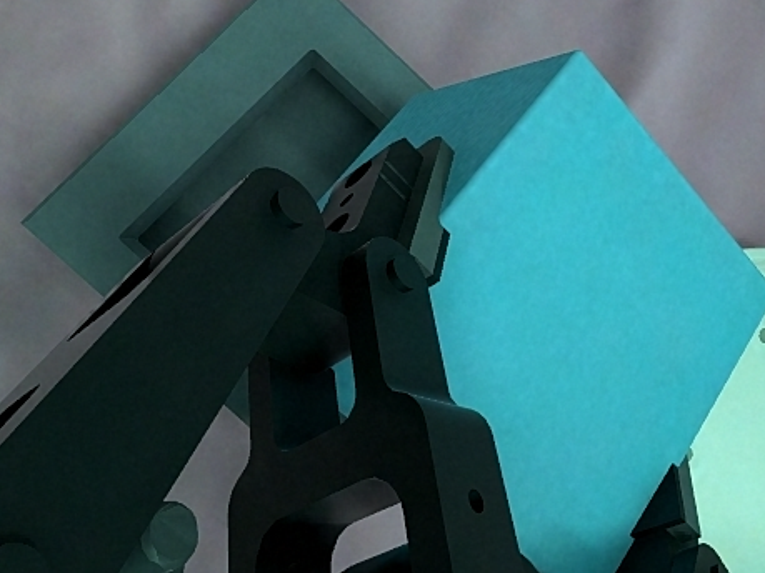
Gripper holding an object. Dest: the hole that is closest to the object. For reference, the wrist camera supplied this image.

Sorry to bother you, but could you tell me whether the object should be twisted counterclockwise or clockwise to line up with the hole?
Clockwise
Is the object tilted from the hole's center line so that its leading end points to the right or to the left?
Left
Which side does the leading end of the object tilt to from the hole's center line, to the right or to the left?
Left
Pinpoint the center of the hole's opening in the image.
(314, 229)
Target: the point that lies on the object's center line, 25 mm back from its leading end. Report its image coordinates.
(466, 300)
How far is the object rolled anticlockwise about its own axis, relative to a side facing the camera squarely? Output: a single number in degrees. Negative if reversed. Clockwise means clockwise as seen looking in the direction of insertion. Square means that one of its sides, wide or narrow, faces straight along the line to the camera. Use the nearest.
-26
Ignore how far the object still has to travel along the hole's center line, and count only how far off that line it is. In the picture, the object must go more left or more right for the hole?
More left
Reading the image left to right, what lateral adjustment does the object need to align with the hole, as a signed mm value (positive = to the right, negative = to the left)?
-26.6 mm
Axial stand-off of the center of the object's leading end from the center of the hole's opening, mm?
Can't tell exactly when looking along the axis: roughly 0 to 17 mm. A look from the side would help.
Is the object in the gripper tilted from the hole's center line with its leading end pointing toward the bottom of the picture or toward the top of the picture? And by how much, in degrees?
4° up
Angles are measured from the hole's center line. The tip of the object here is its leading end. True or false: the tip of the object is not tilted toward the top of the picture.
False
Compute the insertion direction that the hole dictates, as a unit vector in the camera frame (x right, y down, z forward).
[-0.16, 0.08, 0.98]
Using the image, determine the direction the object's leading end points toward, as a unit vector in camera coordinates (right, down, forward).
[-0.45, 0.00, 0.89]
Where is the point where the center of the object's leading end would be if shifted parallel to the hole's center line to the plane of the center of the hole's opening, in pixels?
(412, 285)
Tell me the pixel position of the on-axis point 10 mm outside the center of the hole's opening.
(314, 227)
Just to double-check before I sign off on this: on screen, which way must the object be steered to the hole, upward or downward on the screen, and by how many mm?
Upward, 15.3 mm
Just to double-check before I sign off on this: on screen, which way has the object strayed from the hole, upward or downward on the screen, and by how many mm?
Downward, 15.3 mm
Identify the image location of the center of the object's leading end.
(419, 287)
